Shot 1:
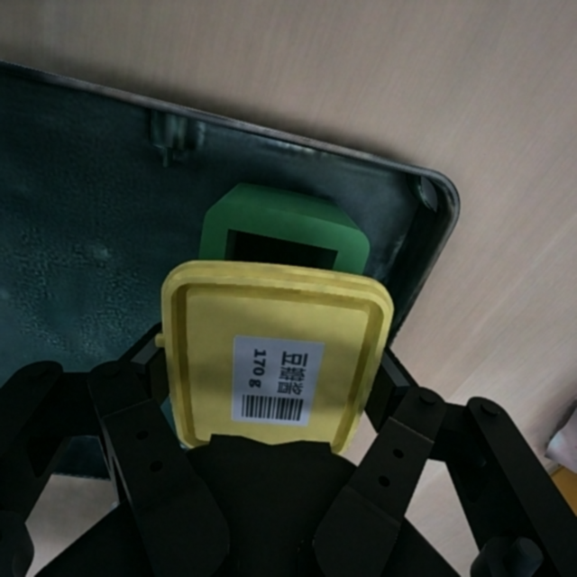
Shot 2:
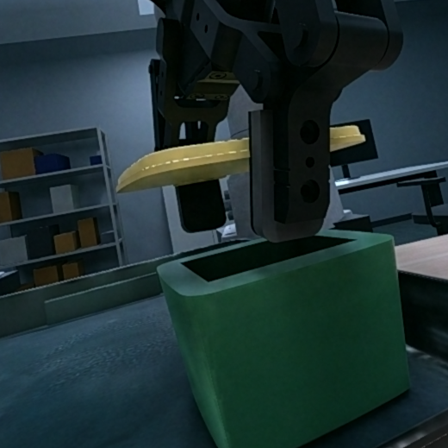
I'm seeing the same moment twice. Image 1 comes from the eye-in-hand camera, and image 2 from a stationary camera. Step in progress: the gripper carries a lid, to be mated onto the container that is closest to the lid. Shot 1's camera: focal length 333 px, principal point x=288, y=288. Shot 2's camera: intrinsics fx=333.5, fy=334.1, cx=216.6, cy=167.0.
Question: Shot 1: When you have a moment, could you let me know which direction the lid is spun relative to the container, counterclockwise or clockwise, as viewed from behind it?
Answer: Counterclockwise
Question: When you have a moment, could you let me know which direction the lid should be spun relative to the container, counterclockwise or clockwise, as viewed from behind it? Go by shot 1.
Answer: Clockwise
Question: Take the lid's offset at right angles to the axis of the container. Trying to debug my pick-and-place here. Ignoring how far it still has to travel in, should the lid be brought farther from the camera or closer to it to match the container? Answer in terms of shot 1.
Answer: Closer
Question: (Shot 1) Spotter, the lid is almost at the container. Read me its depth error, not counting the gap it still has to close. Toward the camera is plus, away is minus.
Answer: -6.8 mm
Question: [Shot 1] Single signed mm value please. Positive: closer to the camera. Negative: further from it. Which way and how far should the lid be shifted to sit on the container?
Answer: 6.8
